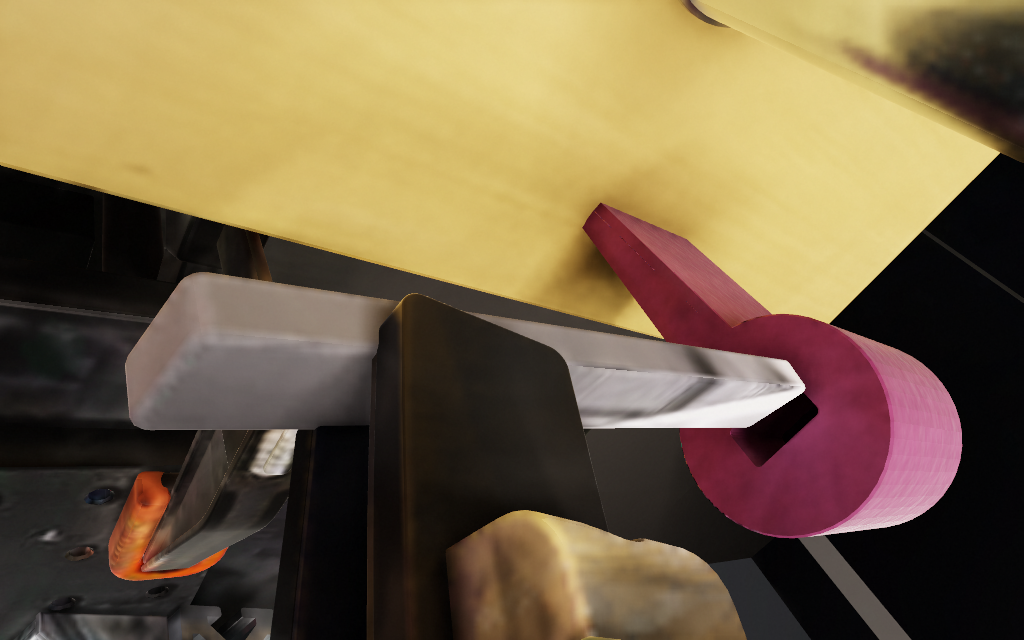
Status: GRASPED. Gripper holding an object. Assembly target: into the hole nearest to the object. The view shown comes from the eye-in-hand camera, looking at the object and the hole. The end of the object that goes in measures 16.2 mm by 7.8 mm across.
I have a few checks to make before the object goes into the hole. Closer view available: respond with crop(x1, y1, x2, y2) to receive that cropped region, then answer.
crop(590, 240, 890, 540)
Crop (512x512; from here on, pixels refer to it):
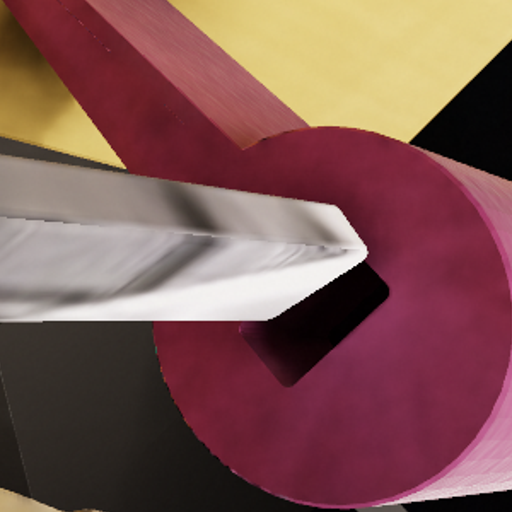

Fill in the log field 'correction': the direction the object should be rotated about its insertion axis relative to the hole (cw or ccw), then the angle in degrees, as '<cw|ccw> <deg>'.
ccw 10

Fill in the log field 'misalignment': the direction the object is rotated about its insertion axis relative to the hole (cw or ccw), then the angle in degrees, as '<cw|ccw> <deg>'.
cw 10

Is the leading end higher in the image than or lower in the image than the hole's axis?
Higher

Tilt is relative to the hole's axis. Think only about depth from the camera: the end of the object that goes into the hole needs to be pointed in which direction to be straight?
Toward the camera

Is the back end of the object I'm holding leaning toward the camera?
Yes.

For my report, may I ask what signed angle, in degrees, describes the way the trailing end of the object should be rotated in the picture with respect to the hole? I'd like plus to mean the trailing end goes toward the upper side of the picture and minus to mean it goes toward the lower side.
+3°

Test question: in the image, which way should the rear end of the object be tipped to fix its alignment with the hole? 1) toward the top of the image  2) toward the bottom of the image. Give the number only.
1

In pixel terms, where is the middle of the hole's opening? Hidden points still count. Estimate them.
(310, 311)

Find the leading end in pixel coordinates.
(307, 262)

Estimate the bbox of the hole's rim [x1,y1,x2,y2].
[235, 229, 394, 391]

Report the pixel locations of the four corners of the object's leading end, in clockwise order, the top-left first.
(244, 270), (338, 203), (375, 254), (276, 320)

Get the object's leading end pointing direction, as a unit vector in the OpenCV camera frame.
[0.71, 0.11, 0.69]

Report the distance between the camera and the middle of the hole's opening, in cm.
15.8 cm

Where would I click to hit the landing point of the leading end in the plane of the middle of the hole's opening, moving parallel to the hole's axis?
(316, 264)
